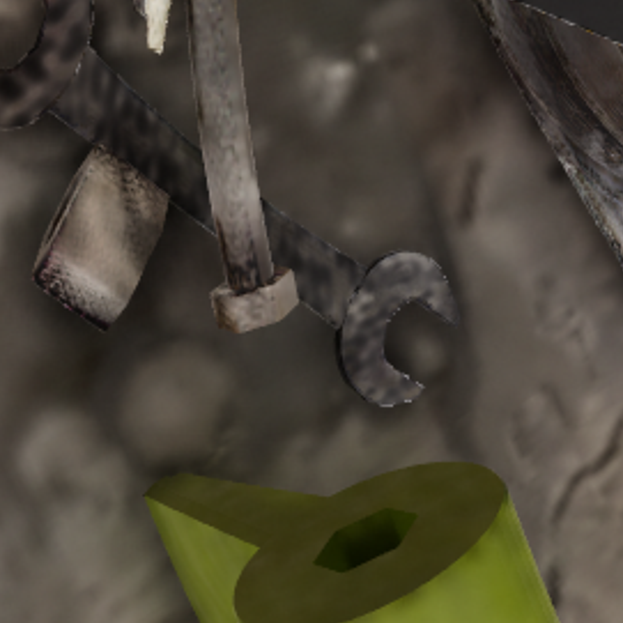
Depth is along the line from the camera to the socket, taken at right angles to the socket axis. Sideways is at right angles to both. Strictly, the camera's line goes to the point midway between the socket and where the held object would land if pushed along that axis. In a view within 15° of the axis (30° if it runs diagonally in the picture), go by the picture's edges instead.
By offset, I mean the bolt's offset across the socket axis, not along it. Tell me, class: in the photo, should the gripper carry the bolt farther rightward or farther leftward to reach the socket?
It should carry it farther rightward.
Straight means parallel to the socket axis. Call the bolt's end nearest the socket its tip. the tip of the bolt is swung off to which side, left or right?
left
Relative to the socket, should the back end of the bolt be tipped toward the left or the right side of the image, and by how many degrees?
Toward the left side, 4 degrees
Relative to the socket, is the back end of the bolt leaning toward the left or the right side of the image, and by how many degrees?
Toward the right side, 4 degrees
